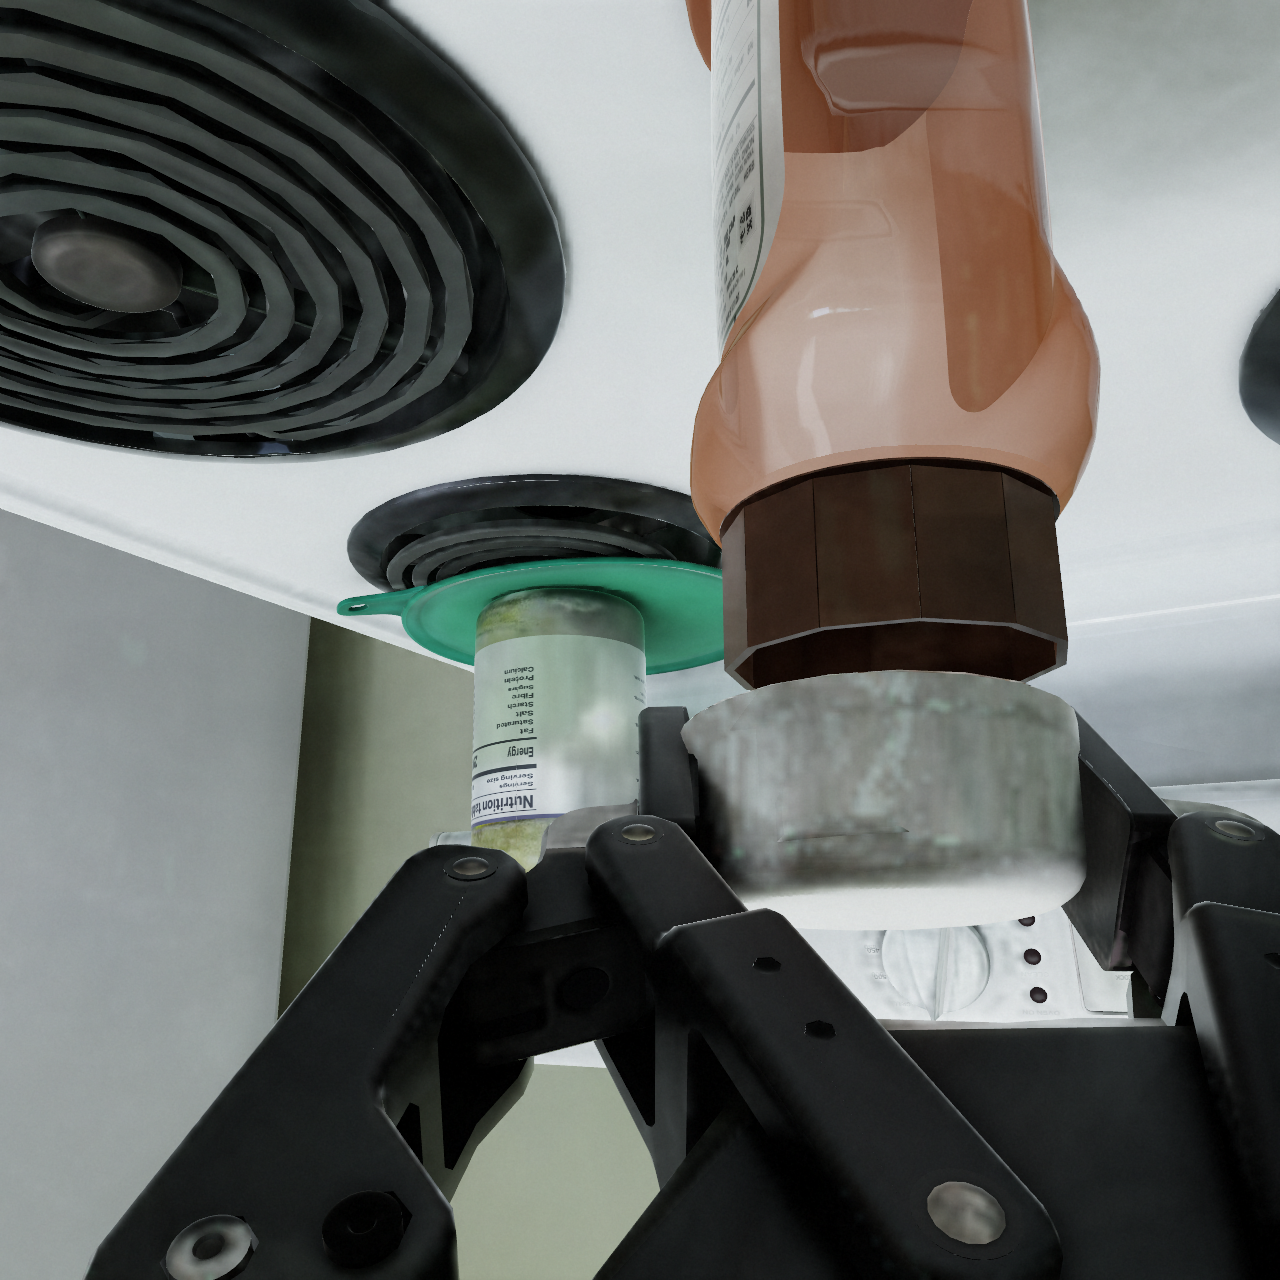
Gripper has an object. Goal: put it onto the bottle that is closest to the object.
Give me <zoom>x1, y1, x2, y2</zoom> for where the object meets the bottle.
<zoom>620, 510, 1270, 1160</zoom>
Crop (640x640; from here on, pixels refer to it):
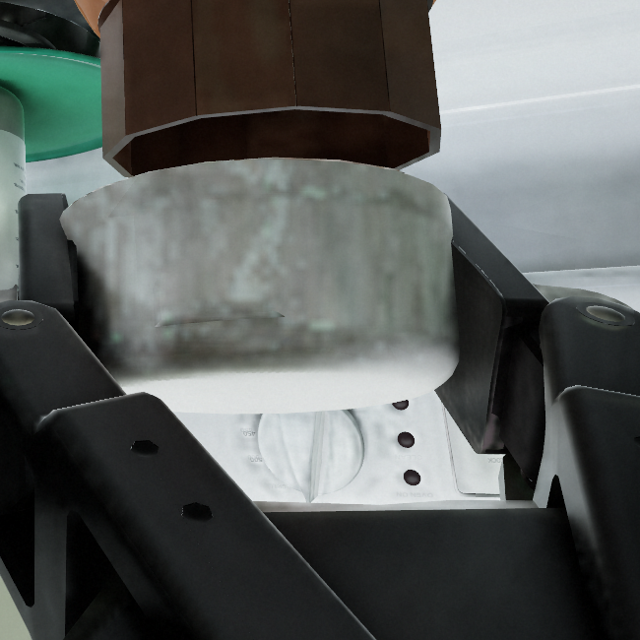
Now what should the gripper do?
Swing the object's back end 5.8° farther from the camera, pivoting on its leading end. Move the object 4 mm right. Then push it straight on.
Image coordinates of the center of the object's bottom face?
[247, 221]
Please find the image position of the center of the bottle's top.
[269, 155]
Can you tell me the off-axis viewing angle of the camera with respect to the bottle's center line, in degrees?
75.8
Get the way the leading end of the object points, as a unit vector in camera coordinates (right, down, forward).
[0.01, -0.93, 0.37]
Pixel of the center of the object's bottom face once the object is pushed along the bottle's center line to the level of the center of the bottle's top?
[243, 157]
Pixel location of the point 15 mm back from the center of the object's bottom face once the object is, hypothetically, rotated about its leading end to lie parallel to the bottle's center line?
[252, 328]
